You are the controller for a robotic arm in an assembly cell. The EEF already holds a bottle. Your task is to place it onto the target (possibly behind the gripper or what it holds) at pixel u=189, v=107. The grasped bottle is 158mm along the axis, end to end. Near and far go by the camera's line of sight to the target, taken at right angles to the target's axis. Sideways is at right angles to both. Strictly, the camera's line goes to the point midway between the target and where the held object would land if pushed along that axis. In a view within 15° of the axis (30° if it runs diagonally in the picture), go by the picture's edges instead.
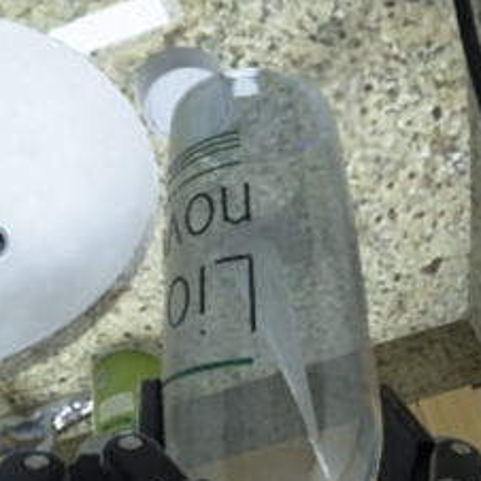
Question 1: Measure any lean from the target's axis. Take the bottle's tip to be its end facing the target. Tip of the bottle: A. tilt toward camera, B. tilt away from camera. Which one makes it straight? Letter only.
B
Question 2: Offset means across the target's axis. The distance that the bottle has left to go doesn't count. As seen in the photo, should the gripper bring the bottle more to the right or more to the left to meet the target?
It should bring it more to the left.
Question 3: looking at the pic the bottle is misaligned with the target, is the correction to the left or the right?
to the left
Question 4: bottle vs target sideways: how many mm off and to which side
18 mm, right
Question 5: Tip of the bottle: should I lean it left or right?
Left.
